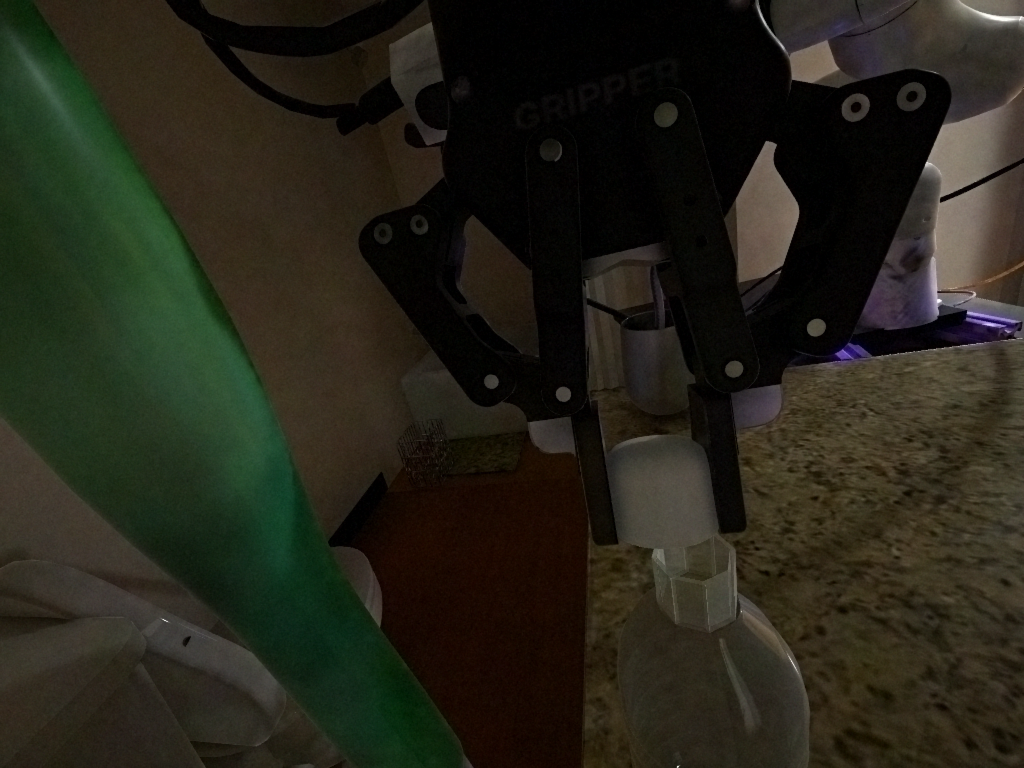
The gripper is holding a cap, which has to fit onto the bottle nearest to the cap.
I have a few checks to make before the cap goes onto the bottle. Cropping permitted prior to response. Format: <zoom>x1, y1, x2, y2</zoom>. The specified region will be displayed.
<zoom>490, 420, 760, 690</zoom>
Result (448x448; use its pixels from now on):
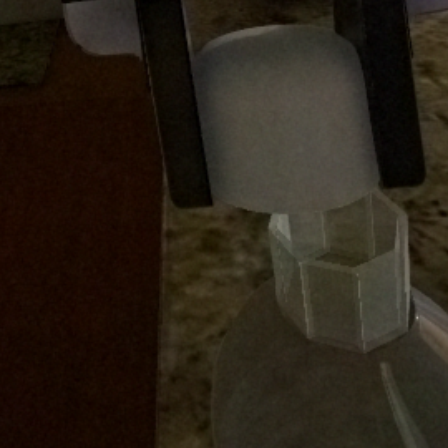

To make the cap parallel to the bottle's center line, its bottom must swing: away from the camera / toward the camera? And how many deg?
away, 15 deg

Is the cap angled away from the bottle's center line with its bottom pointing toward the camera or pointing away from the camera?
toward

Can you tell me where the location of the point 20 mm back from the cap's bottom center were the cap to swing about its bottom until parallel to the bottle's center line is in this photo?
[277, 73]

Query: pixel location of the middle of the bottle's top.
[336, 220]

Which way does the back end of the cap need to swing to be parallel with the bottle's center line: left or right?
right

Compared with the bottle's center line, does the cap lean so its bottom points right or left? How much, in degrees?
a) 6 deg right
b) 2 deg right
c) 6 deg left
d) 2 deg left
b

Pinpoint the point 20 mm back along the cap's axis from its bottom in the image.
[271, 58]

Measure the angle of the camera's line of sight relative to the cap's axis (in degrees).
64 deg

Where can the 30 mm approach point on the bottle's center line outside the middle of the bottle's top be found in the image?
[322, 77]

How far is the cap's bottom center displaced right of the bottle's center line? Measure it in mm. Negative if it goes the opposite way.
-7

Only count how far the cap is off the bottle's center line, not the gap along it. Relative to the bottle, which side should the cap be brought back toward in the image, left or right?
Right

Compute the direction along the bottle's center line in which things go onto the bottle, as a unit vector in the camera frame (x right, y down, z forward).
[0.22, 0.90, 0.36]

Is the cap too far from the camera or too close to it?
Too close to the camera, by 2 mm.

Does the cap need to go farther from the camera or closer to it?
Farther from the camera, by 2 mm.

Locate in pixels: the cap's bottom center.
[288, 172]

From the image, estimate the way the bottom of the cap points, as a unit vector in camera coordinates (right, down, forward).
[0.18, 0.98, 0.11]
